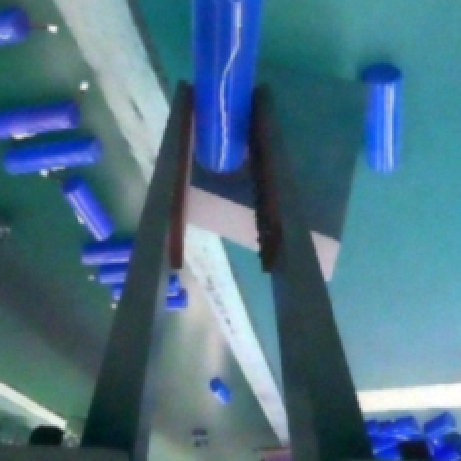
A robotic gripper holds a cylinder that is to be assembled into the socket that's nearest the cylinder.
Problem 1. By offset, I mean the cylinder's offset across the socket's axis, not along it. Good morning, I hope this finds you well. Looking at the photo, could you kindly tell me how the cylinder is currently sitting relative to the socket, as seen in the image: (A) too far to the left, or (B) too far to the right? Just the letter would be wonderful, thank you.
A

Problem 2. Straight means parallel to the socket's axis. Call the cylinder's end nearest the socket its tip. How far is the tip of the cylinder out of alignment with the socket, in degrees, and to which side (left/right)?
3.3 degrees, left
